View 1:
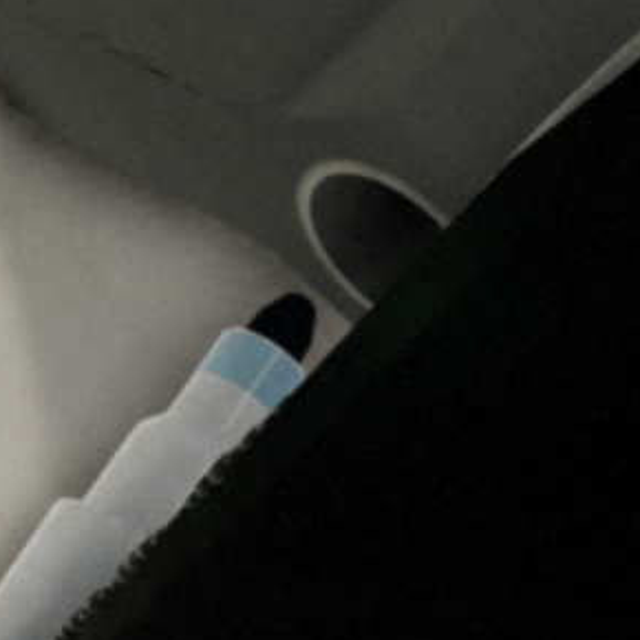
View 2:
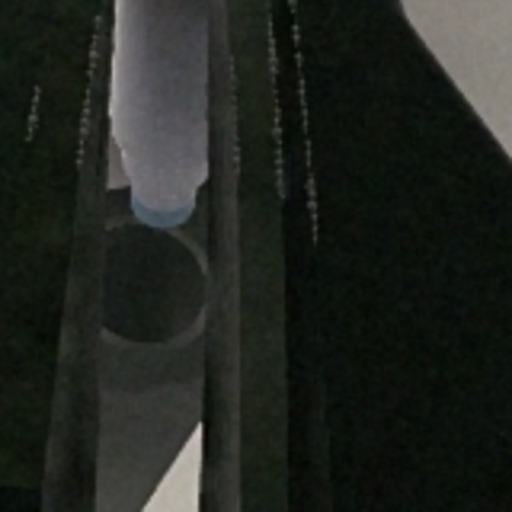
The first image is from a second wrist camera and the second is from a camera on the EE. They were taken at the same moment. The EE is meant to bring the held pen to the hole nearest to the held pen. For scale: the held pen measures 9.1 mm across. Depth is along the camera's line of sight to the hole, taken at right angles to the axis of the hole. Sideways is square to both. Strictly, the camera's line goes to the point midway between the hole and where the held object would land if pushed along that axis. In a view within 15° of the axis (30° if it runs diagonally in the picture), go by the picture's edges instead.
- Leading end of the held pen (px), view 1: (304, 299)
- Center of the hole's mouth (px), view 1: (391, 255)
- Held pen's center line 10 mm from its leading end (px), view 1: (200, 452)
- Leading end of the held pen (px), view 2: (159, 225)
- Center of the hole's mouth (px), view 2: (142, 282)
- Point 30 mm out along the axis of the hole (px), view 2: (237, 101)
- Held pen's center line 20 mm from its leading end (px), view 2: (173, 93)
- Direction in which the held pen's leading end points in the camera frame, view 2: [0.01, 0.55, 0.83]
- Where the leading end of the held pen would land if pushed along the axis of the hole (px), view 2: (149, 244)
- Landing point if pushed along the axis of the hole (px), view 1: (347, 255)
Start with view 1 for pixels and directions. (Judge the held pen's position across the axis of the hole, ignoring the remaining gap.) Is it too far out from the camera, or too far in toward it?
Too far out from the camera, 3.2 mm.
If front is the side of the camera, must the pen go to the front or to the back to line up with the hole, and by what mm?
To the front, 3.2 mm.
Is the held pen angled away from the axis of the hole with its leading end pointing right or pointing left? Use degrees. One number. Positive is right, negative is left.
-9
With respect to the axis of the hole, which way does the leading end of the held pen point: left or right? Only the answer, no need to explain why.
Left
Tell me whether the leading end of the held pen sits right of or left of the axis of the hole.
Left
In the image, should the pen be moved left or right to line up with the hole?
Right
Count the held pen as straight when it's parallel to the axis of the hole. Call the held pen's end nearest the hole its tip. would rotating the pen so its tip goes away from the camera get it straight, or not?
yes
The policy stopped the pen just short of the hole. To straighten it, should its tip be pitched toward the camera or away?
Its tip should be pitched away from the camera.
